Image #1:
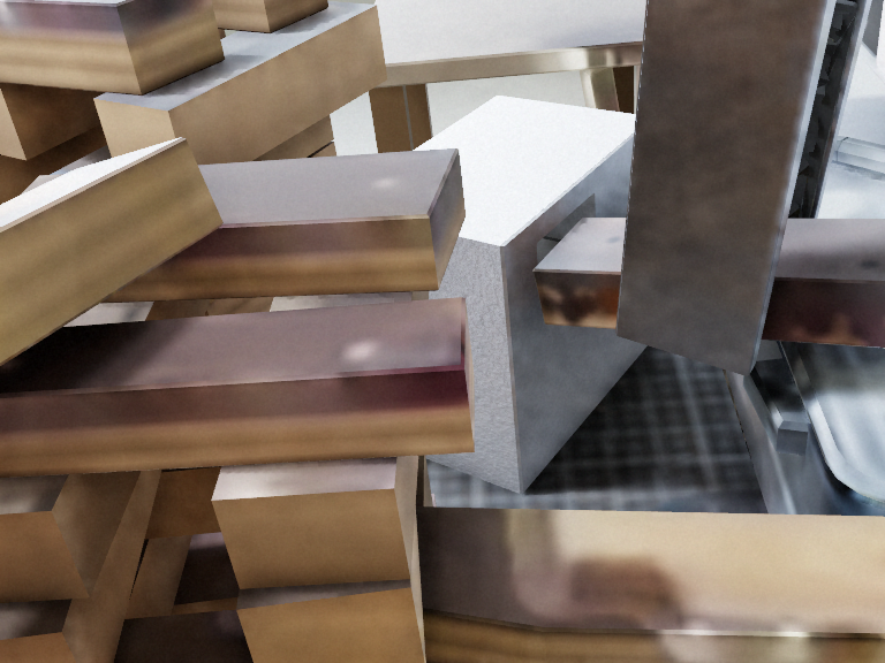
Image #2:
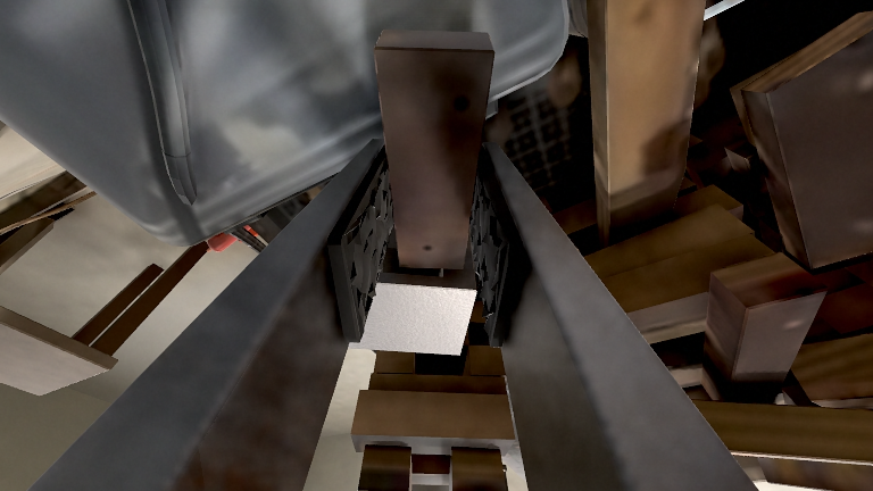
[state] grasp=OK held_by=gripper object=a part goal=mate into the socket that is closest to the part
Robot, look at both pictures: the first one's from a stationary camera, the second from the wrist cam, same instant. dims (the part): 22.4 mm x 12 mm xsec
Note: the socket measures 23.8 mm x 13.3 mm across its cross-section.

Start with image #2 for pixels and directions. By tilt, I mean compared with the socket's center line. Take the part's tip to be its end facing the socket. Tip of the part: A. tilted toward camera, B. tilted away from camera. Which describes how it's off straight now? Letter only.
B

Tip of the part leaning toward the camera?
No

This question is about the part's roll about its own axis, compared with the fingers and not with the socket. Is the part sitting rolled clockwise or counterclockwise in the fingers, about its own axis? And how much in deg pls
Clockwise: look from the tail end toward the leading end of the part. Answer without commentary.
0°

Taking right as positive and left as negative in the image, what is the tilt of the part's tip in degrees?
4°

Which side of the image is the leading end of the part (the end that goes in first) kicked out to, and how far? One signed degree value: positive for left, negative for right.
-4°

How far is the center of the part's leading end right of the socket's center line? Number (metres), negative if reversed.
0.0075

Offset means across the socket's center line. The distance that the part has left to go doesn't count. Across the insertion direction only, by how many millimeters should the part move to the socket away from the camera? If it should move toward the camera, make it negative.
-0.8 mm

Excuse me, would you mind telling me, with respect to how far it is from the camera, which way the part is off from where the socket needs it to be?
Too far from the camera
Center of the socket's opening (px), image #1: (568, 246)
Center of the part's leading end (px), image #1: (563, 269)
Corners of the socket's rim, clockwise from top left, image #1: (536, 243), (594, 191), (596, 249), (540, 303)
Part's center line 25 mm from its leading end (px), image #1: (687, 274)
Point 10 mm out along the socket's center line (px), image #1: (613, 256)
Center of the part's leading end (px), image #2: (432, 255)
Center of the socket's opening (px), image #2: (411, 261)
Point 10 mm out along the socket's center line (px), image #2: (412, 240)
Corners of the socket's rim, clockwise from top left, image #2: (381, 247), (443, 252), (443, 276), (375, 271)
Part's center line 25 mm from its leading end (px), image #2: (432, 203)
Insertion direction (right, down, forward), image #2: [-0.09, 0.77, 0.63]
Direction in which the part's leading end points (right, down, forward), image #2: [-0.02, 0.66, 0.75]
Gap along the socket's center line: 0.0030 m
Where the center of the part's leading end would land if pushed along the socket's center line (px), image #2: (431, 261)
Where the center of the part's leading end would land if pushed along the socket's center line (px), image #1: (549, 266)

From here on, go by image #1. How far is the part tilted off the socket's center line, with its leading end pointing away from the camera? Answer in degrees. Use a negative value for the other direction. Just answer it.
2

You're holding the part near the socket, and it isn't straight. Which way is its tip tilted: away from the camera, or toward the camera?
away
